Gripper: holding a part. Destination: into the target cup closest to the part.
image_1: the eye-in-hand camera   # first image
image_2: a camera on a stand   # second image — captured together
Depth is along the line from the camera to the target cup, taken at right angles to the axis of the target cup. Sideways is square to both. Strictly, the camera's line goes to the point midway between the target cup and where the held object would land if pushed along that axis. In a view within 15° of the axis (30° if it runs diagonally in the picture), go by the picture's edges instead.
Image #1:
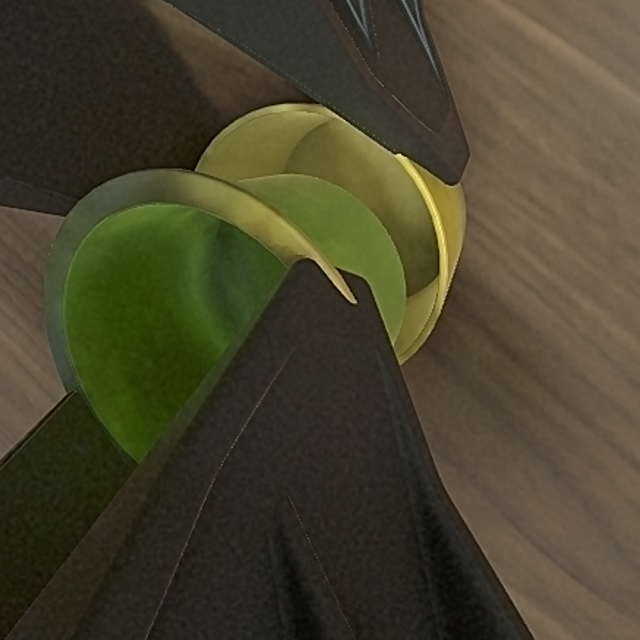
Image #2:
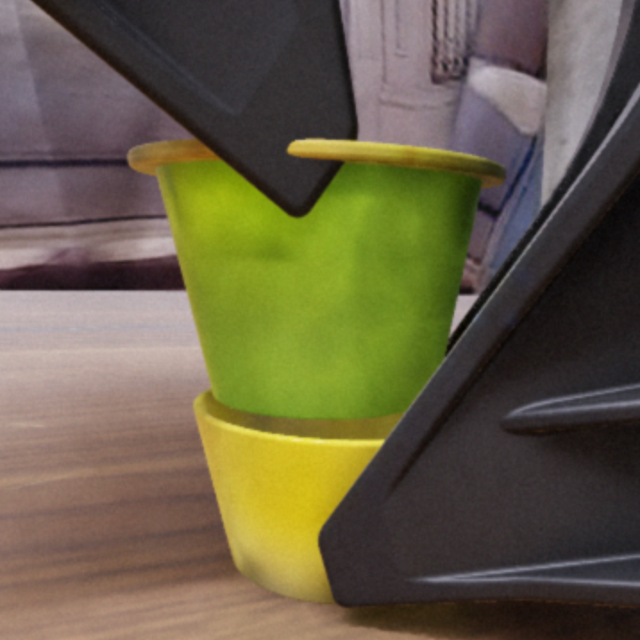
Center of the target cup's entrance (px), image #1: (304, 251)
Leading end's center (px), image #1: (302, 280)
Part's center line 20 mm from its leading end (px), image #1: (244, 326)
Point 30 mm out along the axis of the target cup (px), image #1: (207, 316)
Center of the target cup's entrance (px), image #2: (350, 399)
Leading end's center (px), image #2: (327, 391)
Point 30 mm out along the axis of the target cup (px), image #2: (354, 209)
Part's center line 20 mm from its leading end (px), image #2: (325, 270)
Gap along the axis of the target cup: 1 mm
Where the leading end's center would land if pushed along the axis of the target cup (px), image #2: (327, 395)
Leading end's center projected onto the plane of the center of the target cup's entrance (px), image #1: (304, 279)

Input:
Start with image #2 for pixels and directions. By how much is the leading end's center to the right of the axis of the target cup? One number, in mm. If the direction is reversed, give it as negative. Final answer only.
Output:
-4

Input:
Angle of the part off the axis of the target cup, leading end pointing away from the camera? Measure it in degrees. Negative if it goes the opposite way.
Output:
0

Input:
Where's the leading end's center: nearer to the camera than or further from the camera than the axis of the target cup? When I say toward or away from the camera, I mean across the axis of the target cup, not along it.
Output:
Further

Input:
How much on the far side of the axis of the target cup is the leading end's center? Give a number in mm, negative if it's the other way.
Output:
3
